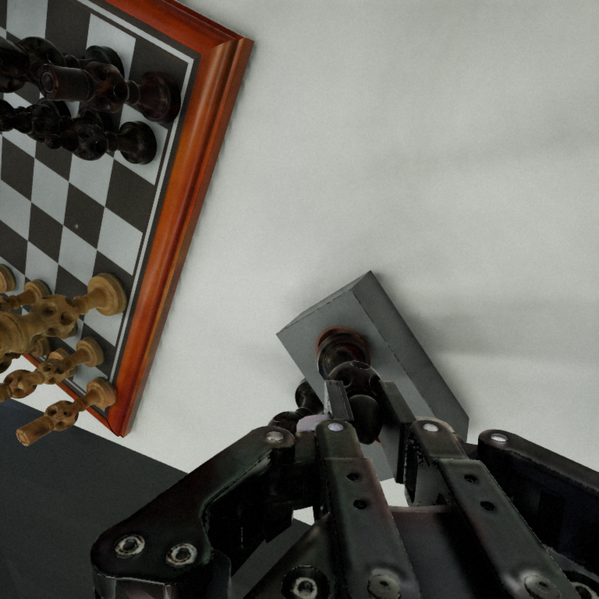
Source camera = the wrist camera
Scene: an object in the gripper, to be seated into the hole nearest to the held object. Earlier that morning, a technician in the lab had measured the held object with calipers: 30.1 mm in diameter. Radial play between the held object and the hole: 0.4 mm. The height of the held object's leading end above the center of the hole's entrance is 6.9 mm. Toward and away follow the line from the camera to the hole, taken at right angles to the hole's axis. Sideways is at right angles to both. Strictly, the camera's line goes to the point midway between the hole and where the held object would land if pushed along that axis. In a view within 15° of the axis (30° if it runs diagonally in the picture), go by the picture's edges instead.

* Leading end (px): [342, 358]
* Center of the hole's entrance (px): [342, 353]
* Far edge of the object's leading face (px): [329, 380]
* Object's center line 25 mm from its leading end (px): [348, 373]
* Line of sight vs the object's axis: 19°
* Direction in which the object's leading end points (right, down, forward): [-0.02, -0.17, 0.99]
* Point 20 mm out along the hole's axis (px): [330, 369]
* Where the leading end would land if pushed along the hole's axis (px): [346, 352]
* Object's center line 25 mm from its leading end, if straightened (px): [326, 379]
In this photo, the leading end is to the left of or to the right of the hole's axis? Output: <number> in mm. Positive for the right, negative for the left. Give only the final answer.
+1.7
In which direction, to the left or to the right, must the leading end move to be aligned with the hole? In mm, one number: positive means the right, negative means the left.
-1.7
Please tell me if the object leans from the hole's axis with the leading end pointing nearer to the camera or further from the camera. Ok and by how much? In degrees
Further, 23°
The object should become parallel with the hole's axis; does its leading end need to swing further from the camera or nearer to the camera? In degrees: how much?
Nearer, 23°
